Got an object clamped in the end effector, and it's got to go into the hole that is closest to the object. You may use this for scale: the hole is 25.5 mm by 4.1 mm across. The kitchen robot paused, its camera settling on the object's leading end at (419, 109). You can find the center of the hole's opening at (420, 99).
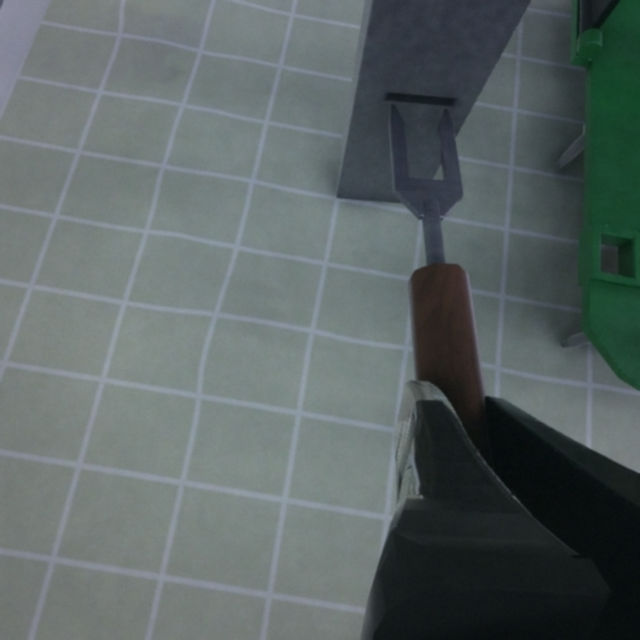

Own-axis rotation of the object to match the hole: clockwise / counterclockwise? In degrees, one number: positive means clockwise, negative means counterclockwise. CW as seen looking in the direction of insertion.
-1

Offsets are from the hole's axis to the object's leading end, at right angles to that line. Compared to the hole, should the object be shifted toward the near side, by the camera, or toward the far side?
Toward the near side, 1.8 mm.

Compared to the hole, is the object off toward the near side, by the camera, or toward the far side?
Toward the far side, 1.8 mm.

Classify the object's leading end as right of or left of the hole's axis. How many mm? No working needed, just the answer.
left, 0.4 mm

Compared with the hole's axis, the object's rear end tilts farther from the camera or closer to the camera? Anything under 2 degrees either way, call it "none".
closer

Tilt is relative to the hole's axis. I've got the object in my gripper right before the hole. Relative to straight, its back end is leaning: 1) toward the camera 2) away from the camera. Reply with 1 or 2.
1

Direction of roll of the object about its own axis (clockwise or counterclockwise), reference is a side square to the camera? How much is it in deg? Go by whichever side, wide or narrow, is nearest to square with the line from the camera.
clockwise, 21 degrees

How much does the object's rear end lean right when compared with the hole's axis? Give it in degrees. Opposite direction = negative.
4
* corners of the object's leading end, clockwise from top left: (390, 103), (449, 108), (446, 114), (389, 109)
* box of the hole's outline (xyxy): [385, 92, 455, 106]
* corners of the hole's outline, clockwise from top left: (387, 92), (455, 98), (451, 106), (385, 100)
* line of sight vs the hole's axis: 49 degrees
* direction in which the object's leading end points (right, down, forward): [0.01, -0.91, 0.42]
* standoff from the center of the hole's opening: 2.7 mm
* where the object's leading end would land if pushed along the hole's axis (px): (419, 102)
